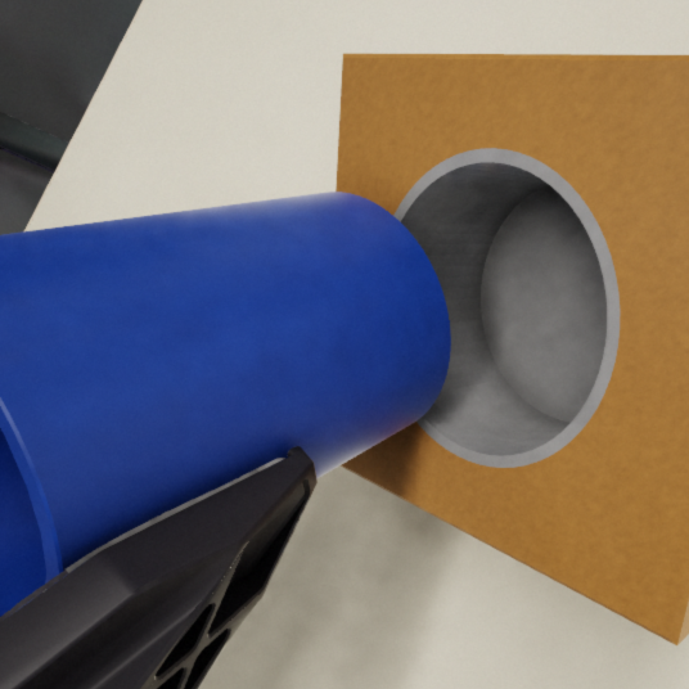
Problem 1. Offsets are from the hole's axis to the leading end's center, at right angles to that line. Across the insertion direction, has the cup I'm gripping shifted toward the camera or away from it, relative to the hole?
It has shifted away from the camera.
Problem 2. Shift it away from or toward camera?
Toward
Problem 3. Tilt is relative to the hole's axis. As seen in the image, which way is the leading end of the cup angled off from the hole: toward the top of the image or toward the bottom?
top
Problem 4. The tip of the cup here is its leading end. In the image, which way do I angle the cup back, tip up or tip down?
Tip down
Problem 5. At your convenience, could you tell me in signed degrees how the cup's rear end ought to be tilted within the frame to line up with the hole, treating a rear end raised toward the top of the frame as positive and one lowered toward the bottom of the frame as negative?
+10°
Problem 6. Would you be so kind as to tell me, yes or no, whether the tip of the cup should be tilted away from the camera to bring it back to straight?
No
